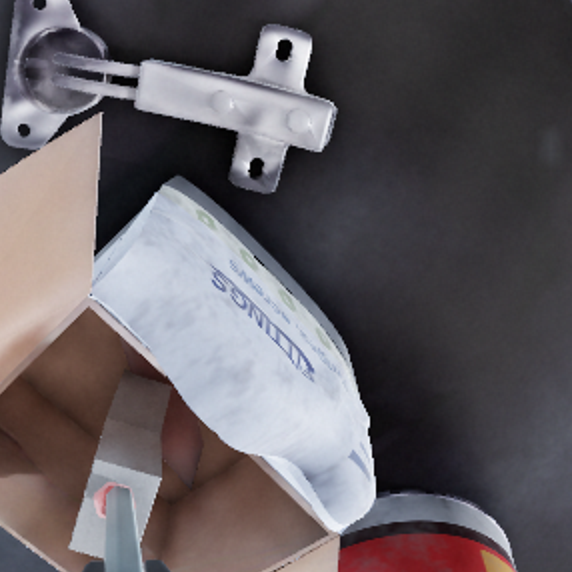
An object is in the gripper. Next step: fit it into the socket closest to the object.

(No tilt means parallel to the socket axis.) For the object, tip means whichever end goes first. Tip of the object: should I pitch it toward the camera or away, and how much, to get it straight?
Toward, 9°
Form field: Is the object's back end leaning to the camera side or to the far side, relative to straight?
The back end leans 9° to the camera side.
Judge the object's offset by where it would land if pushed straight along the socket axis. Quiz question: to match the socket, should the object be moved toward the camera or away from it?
Away from it
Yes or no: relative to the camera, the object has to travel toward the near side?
No
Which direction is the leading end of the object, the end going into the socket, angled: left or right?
left
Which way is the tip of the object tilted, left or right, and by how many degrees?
Left, 3 degrees
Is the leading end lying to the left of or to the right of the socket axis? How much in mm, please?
right, 1 mm
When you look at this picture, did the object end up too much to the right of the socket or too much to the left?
right
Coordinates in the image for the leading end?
(119, 498)
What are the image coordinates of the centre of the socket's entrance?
(114, 502)
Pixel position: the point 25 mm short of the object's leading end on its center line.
(121, 520)
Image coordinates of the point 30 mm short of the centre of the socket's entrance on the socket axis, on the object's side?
(107, 545)
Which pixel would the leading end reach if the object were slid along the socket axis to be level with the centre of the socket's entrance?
(119, 496)
